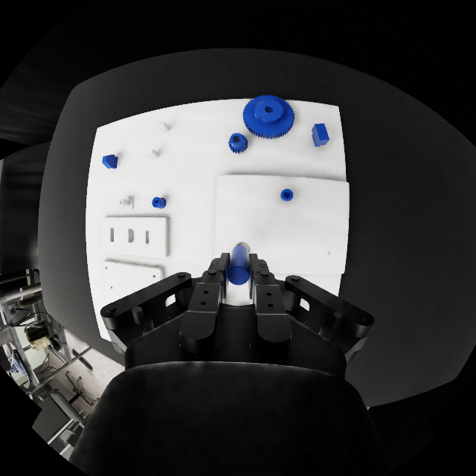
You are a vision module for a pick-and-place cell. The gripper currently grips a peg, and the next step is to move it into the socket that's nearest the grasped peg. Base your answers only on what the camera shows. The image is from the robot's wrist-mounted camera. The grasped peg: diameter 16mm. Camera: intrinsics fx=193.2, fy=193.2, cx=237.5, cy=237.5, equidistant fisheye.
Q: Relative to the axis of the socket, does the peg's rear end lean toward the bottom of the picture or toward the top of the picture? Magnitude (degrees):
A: 11.3 degrees down
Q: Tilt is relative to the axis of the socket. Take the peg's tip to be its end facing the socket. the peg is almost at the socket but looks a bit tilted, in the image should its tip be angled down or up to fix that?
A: its tip should be angled down.
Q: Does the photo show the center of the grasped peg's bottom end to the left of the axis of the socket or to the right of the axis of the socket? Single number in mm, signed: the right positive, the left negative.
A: -0.6
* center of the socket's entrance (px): [242, 249]
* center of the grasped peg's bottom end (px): [239, 252]
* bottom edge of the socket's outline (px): [242, 257]
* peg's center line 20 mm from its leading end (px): [239, 260]
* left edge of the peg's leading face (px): [231, 253]
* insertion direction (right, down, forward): [0.12, -0.08, 0.99]
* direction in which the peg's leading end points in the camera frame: [0.03, -0.27, 0.96]
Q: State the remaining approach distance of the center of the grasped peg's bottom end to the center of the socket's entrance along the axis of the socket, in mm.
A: Hard to tell when looking along the axis: roughly 9 to 31 mm. A look from the side would settle it.
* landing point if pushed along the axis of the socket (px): [242, 249]
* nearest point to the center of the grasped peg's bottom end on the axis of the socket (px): [240, 252]
